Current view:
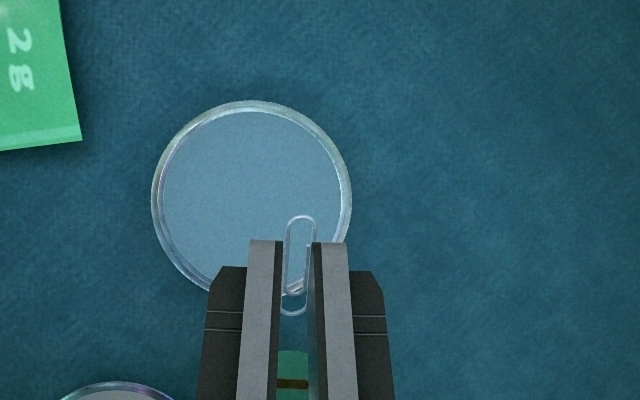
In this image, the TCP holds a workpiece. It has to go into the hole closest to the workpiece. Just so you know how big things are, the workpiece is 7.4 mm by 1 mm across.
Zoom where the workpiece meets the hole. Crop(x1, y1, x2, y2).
crop(150, 160, 390, 400)
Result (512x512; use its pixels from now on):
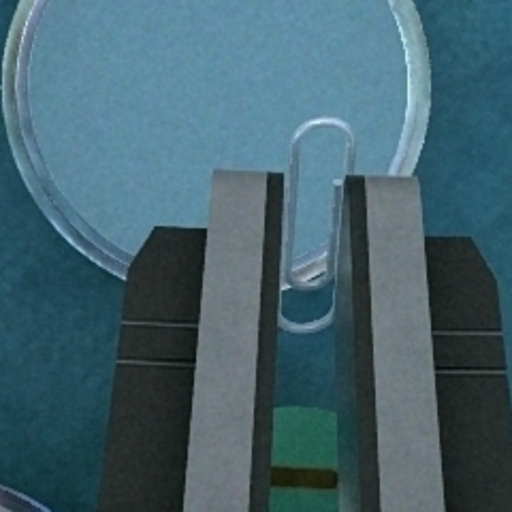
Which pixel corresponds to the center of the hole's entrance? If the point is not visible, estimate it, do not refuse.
[298, 477]
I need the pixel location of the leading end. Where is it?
[305, 331]
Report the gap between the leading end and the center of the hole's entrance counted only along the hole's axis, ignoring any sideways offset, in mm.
27.6 mm
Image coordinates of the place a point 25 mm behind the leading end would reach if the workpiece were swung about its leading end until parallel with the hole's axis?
[320, 136]
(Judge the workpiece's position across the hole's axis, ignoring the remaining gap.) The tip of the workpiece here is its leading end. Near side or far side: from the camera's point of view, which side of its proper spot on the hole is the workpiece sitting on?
Near side
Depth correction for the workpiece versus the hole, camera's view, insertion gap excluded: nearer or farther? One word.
farther
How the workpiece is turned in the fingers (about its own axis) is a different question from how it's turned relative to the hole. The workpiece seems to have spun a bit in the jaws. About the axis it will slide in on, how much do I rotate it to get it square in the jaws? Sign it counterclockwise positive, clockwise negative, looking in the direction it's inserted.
-8.8°
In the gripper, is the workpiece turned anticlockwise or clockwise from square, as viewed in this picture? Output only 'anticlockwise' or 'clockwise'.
anticlockwise
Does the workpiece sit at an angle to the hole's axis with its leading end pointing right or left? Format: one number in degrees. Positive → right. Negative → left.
0.5
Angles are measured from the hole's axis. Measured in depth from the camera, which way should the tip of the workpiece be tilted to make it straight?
Toward the camera
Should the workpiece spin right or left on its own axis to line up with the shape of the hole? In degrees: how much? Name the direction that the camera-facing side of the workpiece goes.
left, 10.0 degrees
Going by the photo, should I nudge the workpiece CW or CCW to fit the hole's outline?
Nudge it 10.0° CW.
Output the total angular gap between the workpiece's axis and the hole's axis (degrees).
2.4 degrees
